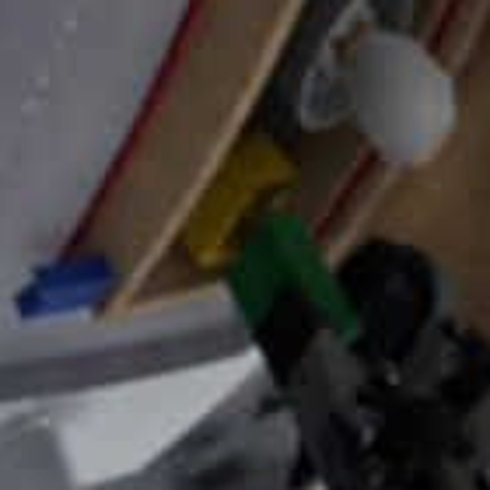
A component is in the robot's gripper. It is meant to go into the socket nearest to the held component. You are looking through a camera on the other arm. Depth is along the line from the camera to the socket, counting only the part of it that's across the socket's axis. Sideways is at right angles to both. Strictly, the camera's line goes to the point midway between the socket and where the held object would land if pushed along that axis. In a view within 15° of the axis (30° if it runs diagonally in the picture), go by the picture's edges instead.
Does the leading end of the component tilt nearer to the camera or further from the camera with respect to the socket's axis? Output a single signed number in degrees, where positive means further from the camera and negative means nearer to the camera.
1
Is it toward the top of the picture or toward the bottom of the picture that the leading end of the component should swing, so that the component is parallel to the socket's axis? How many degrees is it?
Down, 1°
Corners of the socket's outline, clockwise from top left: [254, 190], [290, 181], [244, 250], [206, 260]
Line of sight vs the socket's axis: 69°
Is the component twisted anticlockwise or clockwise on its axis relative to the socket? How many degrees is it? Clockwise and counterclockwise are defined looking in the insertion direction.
0°
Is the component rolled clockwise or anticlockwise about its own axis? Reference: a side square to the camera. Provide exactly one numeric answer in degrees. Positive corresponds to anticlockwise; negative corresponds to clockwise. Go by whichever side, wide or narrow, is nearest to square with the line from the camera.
35
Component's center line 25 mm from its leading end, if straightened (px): [285, 283]
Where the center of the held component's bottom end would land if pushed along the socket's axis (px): [250, 225]
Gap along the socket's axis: 0.9 mm
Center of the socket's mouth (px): [249, 221]
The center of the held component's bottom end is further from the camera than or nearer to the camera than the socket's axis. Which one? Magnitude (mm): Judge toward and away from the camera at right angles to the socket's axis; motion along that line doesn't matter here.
Can't tell exactly from this view: somewhere between 1.0 mm further and 16.0 mm further. I'd look again from closer, or from another side.
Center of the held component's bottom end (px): [251, 227]
